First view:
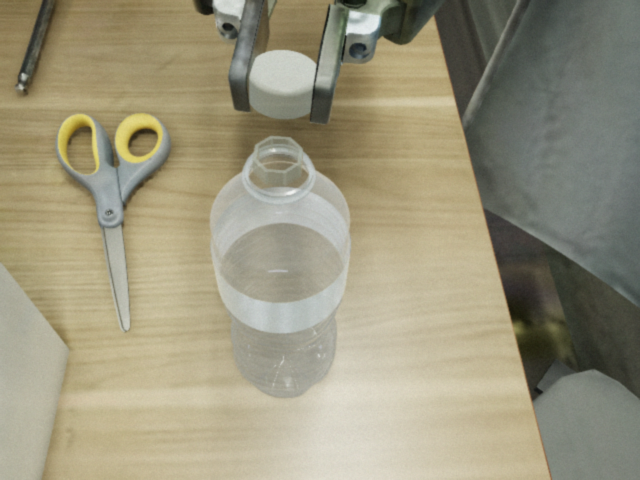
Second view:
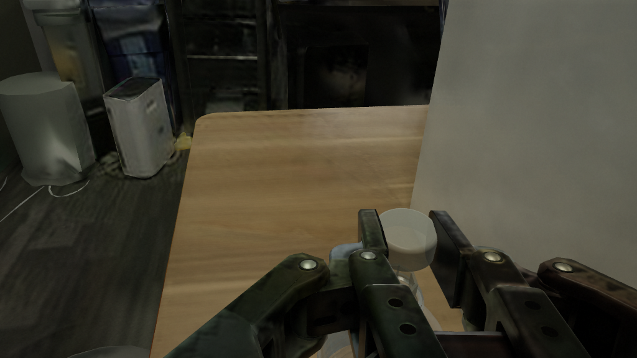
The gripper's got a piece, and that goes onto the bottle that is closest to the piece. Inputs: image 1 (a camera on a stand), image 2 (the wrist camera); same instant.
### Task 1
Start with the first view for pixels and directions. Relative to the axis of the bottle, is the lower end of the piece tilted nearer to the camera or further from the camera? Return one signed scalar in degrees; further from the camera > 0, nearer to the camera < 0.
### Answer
-4

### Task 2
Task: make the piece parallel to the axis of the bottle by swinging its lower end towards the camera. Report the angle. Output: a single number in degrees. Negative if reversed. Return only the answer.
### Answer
-4

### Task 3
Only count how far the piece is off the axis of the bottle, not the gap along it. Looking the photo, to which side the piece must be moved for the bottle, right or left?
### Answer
Left

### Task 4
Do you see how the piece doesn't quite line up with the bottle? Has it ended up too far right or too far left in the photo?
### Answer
It's ended up too far right.

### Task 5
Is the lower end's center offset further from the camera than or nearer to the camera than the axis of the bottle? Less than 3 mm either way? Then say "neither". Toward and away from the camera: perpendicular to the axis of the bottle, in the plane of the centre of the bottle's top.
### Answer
further

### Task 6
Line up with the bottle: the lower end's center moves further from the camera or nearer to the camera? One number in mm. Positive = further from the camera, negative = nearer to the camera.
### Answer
-6

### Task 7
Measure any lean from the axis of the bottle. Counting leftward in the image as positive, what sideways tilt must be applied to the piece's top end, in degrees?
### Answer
3°
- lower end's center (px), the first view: (283, 96)
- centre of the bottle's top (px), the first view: (277, 154)
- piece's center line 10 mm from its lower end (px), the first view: (284, 72)
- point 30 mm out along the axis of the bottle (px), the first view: (276, 94)
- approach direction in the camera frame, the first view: [-0.04, 0.56, 0.83]
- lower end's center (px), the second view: (402, 247)
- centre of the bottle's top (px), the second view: (395, 278)
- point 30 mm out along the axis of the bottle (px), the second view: (405, 226)
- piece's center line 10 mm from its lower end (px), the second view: (406, 229)
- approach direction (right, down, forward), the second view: [-0.04, 0.85, 0.53]
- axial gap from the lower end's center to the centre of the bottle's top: 24 mm
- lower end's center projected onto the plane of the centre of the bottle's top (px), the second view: (394, 288)
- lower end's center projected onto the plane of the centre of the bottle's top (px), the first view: (283, 142)
